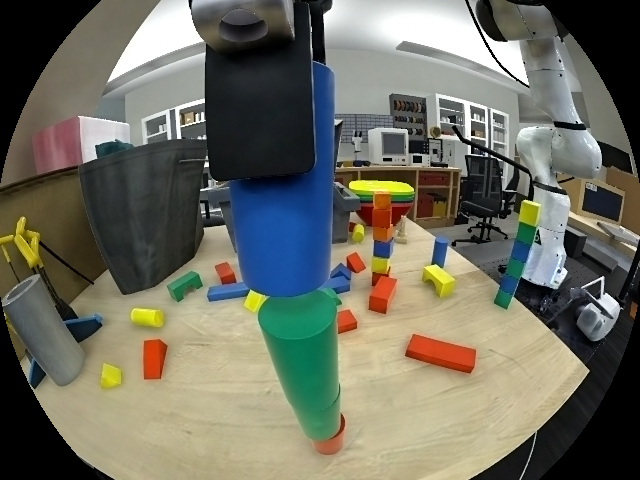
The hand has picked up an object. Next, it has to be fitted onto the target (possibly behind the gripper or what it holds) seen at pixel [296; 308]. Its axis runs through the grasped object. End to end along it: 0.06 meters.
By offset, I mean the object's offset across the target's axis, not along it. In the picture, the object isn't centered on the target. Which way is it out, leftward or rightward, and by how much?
Leftward, 2 mm

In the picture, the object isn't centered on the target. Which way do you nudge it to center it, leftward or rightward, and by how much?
Rightward, 2 mm

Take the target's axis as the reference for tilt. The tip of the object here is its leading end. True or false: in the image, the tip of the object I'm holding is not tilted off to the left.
False
